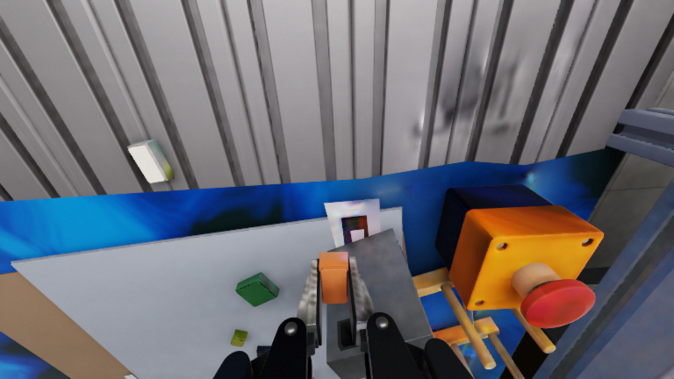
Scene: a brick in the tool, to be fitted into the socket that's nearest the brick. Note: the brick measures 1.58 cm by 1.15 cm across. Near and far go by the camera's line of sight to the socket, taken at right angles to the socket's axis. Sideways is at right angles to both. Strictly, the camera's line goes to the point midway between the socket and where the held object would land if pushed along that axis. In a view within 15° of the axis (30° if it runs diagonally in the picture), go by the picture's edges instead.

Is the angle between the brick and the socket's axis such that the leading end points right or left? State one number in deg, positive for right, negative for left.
-19
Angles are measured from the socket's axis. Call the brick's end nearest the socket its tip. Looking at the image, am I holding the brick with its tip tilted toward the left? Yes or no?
Yes
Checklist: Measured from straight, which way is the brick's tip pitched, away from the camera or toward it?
The tip is pitched 14° away from the camera.
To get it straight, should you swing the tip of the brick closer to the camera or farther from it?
closer
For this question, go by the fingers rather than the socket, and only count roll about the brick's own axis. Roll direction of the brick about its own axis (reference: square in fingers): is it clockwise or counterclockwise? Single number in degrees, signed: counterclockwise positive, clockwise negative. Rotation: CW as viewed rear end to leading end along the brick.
-2
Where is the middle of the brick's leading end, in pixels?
[334, 296]
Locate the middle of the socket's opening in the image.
[354, 331]
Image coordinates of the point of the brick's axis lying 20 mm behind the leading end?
[334, 274]
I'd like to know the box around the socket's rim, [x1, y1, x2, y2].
[340, 315, 371, 348]
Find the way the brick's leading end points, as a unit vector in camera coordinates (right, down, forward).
[0.02, 0.85, 0.53]
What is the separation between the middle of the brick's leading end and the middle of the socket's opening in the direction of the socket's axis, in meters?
0.0369
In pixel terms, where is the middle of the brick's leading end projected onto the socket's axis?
[332, 299]
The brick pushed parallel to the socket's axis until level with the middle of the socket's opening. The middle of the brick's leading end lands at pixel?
[357, 328]
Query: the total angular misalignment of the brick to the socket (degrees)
23
